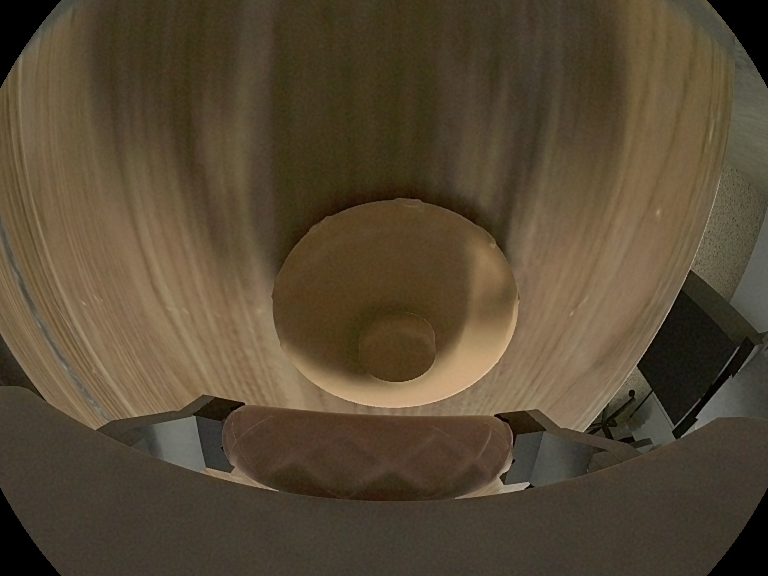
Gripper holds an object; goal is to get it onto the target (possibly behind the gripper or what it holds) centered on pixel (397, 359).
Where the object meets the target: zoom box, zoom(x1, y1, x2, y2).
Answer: zoom(140, 126, 590, 576)
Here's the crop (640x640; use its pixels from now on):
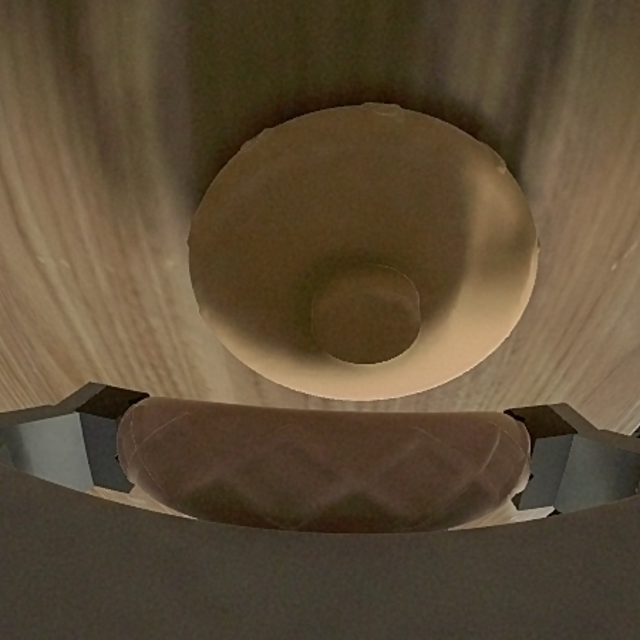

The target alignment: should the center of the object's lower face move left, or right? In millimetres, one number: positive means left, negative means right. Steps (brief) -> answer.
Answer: Leading end at (325, 414), target at (366, 332)
Gap along the axis ≈ 22.9 mm
Pushed straight on, it lands at (330, 331)
Its miss has a component of 36.1 px left
Scale that way ≈ 4.32 px/mm
Offset = 36.1 / 4.32 = 8.4 mm
So: -8.4

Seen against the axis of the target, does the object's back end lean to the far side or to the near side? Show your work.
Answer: If it were straight, the object would be seen about 57° from end-on
It's seen about 89° from end-on
Its back end leans 89 - 57 = 32° to the far side, so its leading end points to the near side
So: far side

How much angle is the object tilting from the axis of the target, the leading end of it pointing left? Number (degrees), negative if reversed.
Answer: -1
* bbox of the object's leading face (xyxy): [141, 393, 512, 418]
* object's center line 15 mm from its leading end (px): (323, 489)
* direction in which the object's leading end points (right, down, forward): [0.03, -0.90, 0.44]
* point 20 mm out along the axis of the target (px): (368, 403)
